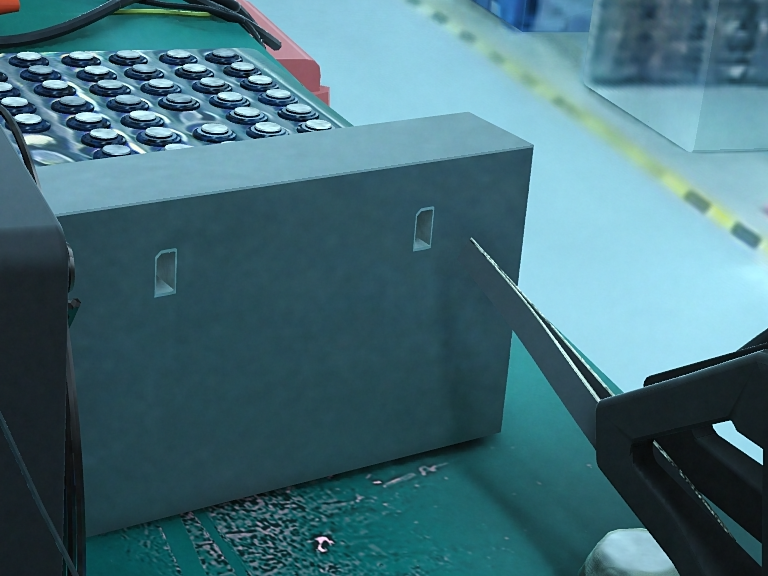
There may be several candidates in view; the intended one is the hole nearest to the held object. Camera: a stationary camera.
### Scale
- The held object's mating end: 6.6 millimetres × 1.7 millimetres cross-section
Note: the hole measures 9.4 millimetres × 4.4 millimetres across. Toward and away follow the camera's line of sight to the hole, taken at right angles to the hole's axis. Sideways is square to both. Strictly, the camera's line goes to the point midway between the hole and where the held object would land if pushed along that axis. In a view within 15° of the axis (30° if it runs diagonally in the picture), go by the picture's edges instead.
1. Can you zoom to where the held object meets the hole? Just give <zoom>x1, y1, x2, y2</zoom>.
<zoom>380, 170, 580, 370</zoom>
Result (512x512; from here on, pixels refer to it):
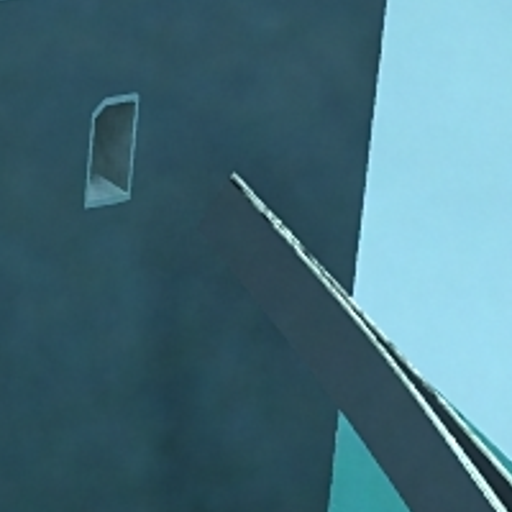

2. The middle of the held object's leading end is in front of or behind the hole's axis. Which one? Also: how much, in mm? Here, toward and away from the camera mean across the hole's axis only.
1 mm in front

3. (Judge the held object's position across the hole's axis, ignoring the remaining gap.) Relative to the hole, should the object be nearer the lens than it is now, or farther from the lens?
Farther

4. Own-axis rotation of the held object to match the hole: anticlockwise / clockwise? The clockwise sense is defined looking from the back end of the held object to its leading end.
Anticlockwise

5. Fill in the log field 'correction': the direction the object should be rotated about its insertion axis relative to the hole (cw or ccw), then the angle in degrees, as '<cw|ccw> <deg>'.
ccw 15

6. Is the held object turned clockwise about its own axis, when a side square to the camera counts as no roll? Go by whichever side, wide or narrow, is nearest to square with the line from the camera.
No

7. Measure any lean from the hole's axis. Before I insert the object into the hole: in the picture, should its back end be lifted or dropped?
Lifted

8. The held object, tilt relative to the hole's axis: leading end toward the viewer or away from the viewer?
Toward
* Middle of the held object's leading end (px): x=215, y=198
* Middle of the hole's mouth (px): x=111, y=150
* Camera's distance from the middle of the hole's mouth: 39.6 cm
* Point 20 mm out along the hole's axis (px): x=236, y=228
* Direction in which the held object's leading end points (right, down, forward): [-0.49, -0.68, 0.55]
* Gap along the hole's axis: 17 mm
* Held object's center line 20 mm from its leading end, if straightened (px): x=348, y=280
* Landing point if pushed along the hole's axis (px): x=111, y=134
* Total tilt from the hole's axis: 21°
